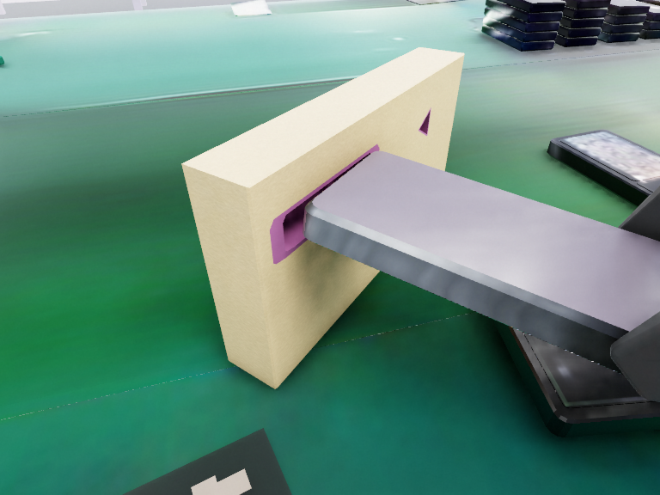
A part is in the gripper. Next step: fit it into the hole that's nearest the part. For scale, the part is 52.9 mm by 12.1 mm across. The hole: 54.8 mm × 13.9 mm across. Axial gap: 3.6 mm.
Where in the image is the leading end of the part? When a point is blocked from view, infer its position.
(340, 187)

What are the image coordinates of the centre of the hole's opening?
(332, 197)

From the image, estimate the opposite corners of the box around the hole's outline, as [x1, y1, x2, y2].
[283, 155, 371, 248]

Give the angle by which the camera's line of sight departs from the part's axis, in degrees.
69.2°

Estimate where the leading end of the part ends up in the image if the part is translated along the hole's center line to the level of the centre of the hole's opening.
(331, 184)

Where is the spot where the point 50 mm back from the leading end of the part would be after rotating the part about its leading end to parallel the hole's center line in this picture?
(487, 234)

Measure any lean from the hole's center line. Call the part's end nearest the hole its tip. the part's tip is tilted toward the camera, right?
yes

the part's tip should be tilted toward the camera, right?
no

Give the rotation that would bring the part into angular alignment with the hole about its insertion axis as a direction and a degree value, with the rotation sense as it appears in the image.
anticlockwise 4.1 deg

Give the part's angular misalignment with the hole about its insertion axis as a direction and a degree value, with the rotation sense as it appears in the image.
clockwise 4.1 deg

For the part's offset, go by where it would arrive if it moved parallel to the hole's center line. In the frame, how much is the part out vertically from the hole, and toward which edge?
4.3 mm, toward the top edge

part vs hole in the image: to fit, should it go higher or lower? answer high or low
low

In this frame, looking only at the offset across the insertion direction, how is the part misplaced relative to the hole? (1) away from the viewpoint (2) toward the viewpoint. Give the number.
2

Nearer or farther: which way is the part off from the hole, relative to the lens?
Nearer

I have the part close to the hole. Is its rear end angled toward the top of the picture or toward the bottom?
Bottom
